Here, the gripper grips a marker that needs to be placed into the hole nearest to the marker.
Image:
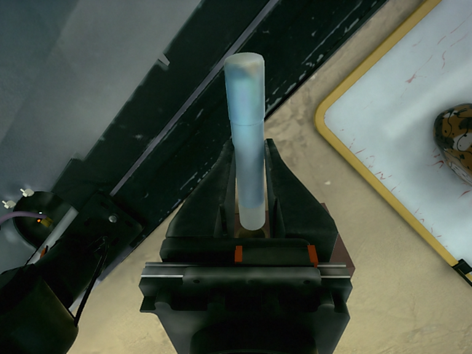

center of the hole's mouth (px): (251, 237)
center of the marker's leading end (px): (252, 221)
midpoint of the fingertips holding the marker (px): (248, 156)
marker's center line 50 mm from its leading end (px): (250, 173)
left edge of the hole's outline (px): (238, 238)
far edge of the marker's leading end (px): (251, 212)
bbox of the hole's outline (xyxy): [238, 225, 265, 248]
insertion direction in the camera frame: [0.10, 0.73, 0.67]
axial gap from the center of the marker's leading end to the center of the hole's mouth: 18.7 mm
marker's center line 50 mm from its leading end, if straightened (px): (248, 176)
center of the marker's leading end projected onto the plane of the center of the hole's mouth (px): (253, 234)

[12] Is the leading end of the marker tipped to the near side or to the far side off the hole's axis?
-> near side

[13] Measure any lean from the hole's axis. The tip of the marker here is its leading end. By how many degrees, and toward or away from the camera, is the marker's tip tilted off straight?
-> 3 degrees, toward the camera.

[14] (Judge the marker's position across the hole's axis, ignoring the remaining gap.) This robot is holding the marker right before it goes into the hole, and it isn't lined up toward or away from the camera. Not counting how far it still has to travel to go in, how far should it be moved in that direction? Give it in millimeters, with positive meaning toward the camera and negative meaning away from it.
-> +2.2 mm

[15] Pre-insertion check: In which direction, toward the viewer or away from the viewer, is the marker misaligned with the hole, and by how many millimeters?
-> Away from the viewer, 2.2 mm

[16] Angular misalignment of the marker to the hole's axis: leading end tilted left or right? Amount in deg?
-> left, 2°

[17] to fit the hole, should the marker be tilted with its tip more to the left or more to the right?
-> right

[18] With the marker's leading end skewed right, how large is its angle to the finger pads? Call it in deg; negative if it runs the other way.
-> 1
